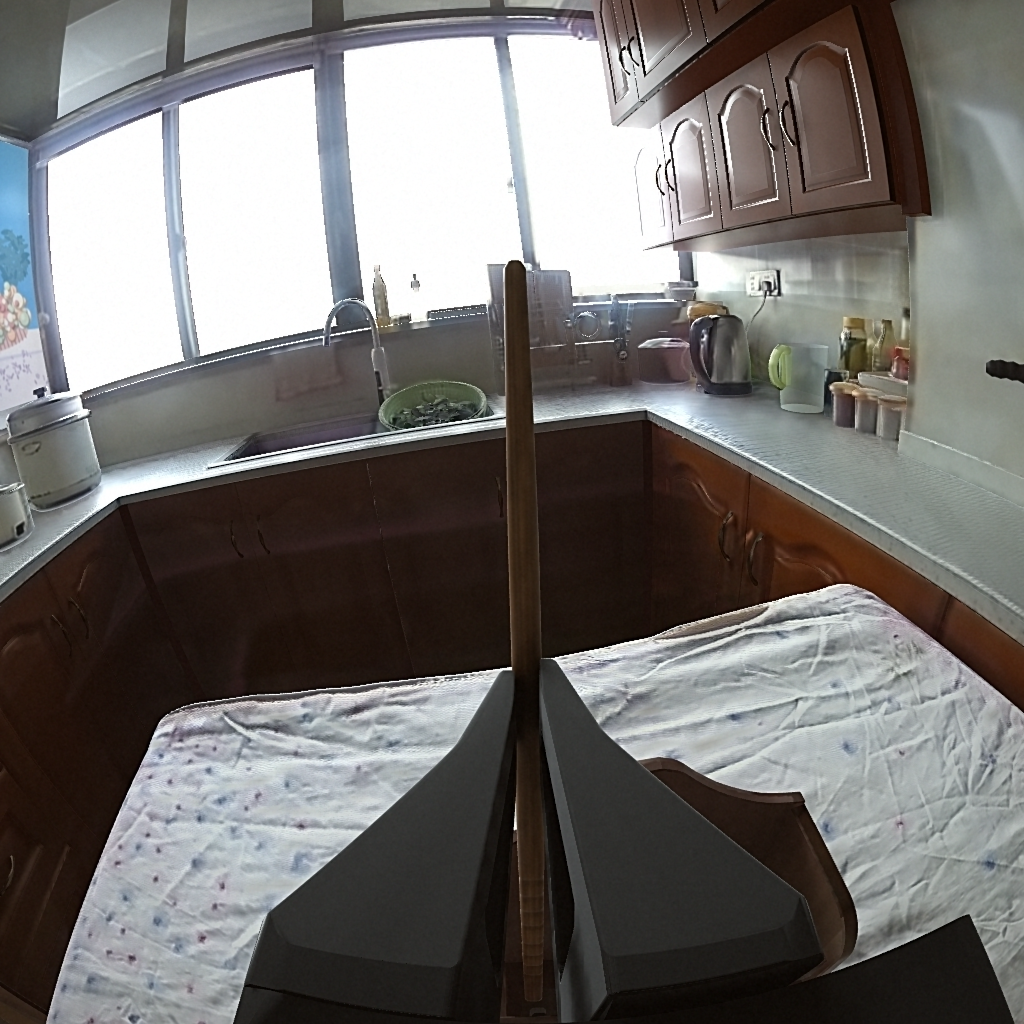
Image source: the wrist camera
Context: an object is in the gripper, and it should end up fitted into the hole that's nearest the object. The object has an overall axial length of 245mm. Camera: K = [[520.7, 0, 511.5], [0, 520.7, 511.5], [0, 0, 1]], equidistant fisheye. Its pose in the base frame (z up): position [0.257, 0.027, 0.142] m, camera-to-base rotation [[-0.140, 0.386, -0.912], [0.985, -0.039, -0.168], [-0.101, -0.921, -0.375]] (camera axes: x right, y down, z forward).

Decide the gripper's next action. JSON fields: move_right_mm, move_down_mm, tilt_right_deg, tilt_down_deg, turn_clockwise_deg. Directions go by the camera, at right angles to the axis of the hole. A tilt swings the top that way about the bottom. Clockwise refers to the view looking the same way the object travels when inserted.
{"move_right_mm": -1.4, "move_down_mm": -1.6, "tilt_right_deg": -4, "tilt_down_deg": 8, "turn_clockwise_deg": 0}
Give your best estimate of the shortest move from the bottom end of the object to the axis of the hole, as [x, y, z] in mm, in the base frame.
[-1.4, -1.6, 0.0]
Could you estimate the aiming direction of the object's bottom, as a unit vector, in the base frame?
[0.14, -0.05, -0.99]
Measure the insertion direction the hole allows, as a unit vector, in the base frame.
[0.00, 0.00, -1.00]
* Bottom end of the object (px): (533, 994)
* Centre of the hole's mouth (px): (537, 1014)
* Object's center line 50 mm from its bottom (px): (532, 944)
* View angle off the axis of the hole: 13°
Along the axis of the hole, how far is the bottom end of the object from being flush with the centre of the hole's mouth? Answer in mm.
Unclear from nearly end-on: roughly 29 to 59 mm. A side view would help.
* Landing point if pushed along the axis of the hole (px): (540, 1017)
